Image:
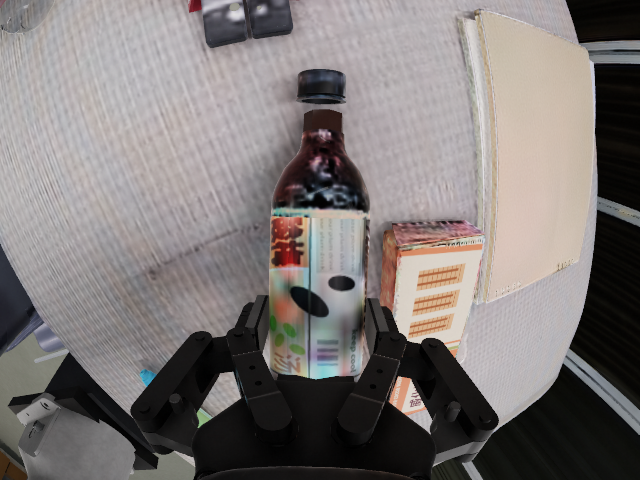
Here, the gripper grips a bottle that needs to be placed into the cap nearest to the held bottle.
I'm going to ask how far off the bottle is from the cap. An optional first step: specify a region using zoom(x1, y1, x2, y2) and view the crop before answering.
zoom(240, 80, 420, 260)
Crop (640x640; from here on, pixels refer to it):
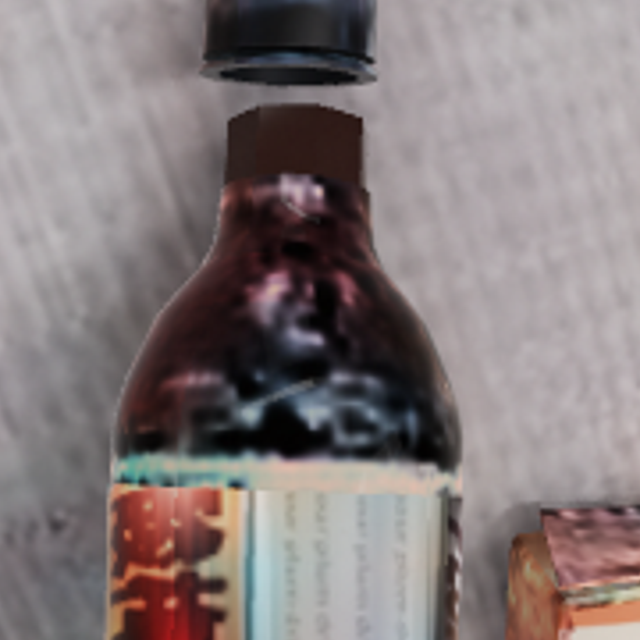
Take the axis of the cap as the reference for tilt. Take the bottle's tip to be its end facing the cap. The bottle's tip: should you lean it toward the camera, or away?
toward
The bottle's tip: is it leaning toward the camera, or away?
away
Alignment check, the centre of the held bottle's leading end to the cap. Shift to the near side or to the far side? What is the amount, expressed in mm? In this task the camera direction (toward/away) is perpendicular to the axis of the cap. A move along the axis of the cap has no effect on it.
Unclear from this view: probably between 11.0 mm to the near side and 8.0 mm to the far side. I'd look again from closer, or from another side.
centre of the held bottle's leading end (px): [299, 127]
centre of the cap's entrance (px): [288, 76]
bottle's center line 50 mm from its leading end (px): [289, 404]
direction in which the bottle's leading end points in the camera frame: [0.03, -1.00, -0.09]
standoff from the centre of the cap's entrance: 8.8 mm
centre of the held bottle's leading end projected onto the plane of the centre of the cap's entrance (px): [300, 78]
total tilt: 14°
